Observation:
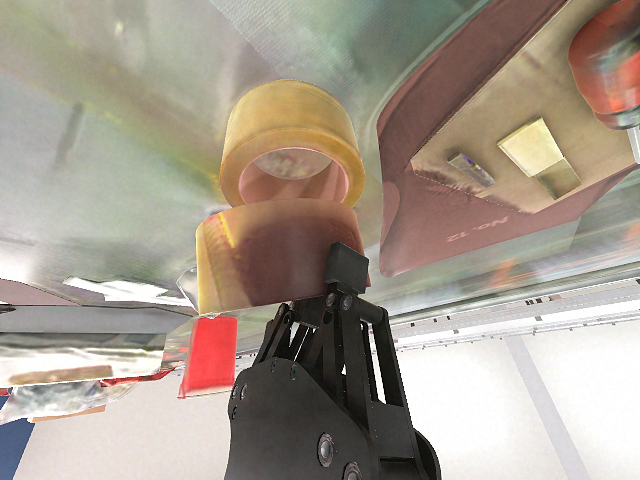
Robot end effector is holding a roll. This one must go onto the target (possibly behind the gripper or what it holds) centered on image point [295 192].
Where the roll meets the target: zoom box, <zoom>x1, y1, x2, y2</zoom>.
<zoom>130, 0, 500, 370</zoom>
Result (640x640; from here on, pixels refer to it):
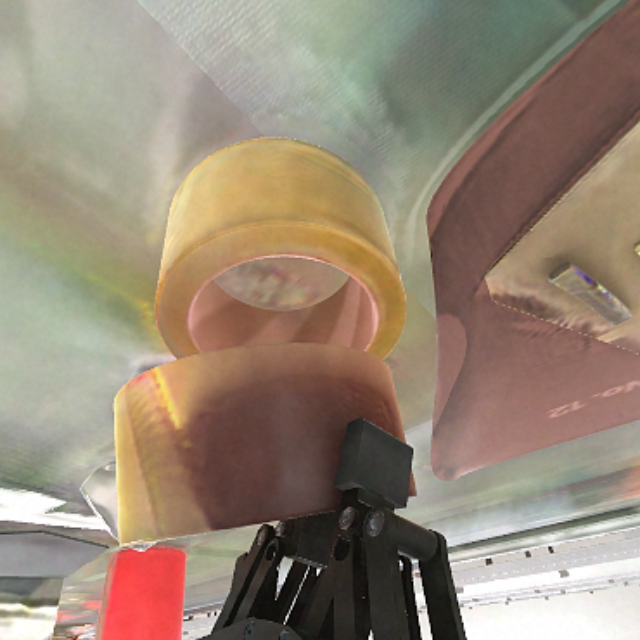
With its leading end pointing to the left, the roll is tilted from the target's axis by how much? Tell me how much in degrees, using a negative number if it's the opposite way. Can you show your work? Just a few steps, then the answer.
Leading end at [261, 399]
30 mm back along its center line: [272, 477]
If it were straight, that would be at [263, 473]
The difference has a component of 8.1 px to the right
At about 2.86 px/mm, that's 8.1 / 2.86 = 2.8 mm
Its back end leans asin(2.8 / 30) = 5° that way, so its leading end points to the left
Answer: 5
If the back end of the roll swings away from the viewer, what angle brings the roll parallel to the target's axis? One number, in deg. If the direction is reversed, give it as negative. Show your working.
If it were straight, the roll would be seen about 58° from end-on
It's seen about 73° from end-on
Its back end leans 73 - 58 = 15° away from the viewer, so its leading end points toward the viewer
Answer: -15
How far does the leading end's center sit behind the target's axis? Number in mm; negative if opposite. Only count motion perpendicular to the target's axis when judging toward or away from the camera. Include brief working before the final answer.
Leading end at [261, 399], target at [286, 333]
Gap along the axis ≈ 37.0 mm
Pushed straight on, it lands at [260, 326]
Its miss has a component of 7.2 px toward the viewer
Scale that way ≈ 1.57 px/mm
Offset = 7.2 / 1.57 = 4.6 mm
Answer: -4.6
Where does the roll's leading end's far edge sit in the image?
[263, 428]
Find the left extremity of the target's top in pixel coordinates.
[158, 334]
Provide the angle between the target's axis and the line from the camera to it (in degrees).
49°
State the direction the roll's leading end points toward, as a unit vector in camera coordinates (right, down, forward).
[-0.16, -0.96, 0.23]
